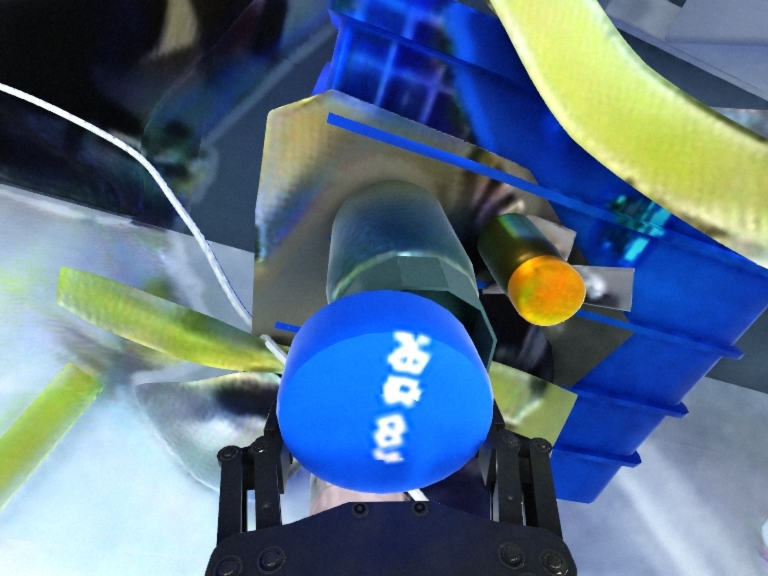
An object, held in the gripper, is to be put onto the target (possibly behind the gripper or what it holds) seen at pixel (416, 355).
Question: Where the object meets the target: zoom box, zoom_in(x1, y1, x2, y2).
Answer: zoom_in(160, 190, 530, 560)
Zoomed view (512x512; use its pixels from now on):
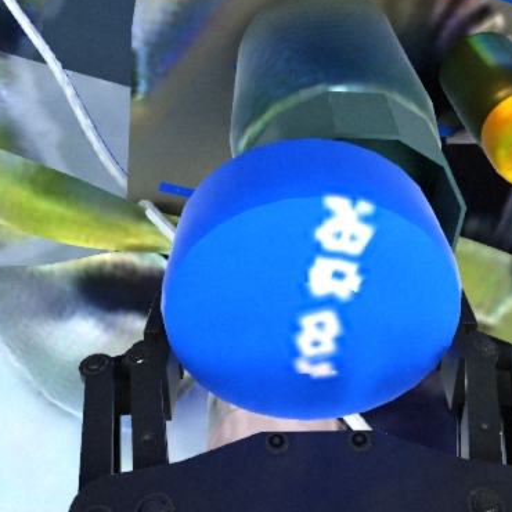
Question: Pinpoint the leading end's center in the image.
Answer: (307, 253)
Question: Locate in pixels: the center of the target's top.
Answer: (354, 228)
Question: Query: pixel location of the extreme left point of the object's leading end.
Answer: (178, 271)
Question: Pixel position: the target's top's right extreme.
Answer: (466, 211)
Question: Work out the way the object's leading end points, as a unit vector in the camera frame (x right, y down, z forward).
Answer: [-0.04, -0.44, 0.90]
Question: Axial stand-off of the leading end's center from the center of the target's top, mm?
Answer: 10.1 mm
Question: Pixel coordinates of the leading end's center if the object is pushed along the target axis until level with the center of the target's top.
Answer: (305, 230)
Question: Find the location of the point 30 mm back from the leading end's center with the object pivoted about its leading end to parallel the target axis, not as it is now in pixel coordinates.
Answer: (315, 338)
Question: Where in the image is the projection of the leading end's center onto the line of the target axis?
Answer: (359, 251)
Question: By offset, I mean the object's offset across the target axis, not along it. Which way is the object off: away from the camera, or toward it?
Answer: toward
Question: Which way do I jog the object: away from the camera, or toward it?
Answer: away
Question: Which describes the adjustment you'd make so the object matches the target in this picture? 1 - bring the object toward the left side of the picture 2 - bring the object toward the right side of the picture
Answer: 2
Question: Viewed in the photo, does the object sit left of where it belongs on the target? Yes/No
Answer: Yes
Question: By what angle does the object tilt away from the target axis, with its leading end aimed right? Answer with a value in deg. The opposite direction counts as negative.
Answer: 1
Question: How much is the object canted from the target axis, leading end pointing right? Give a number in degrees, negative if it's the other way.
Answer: 1
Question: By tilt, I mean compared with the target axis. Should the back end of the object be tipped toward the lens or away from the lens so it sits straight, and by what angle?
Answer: Away from the lens, 5°
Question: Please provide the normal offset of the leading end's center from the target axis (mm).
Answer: 14.6 mm
